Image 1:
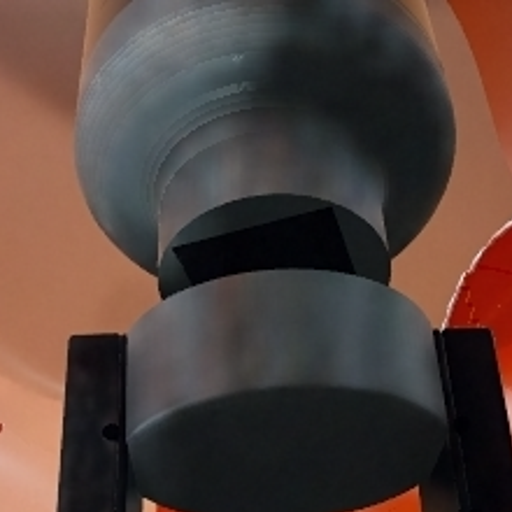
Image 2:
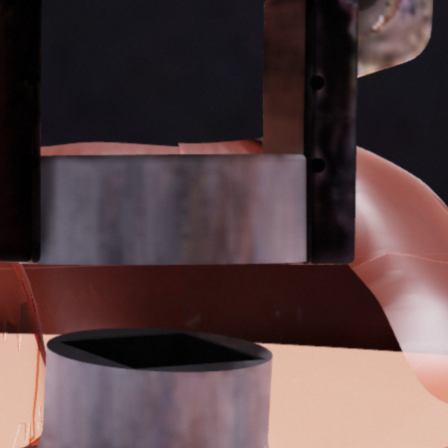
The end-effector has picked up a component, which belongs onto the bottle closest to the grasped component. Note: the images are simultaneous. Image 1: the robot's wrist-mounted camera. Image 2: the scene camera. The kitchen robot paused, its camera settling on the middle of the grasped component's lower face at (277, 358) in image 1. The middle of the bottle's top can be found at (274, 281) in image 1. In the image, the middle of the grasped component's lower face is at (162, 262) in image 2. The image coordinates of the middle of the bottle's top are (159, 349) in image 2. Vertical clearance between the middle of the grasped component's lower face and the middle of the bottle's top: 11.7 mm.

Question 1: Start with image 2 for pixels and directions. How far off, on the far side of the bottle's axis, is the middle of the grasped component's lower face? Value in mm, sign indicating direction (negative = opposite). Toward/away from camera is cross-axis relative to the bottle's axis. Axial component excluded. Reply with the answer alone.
1.6
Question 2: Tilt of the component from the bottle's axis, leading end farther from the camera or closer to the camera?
Closer
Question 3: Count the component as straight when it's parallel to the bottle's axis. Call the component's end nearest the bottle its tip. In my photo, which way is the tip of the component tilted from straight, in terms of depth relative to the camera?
Toward the camera
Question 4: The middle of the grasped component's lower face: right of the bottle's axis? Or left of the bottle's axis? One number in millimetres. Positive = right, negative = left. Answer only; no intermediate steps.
-0.1
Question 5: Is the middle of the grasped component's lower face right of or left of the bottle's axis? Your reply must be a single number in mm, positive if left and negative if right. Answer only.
0.1
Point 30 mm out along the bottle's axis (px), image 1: (290, 475)
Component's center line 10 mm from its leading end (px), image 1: (283, 430)
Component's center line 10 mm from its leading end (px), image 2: (162, 188)
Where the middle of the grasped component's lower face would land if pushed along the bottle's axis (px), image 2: (158, 346)
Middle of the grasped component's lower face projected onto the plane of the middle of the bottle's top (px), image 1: (272, 290)
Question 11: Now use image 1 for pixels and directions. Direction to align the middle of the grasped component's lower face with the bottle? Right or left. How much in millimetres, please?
0.4 mm right
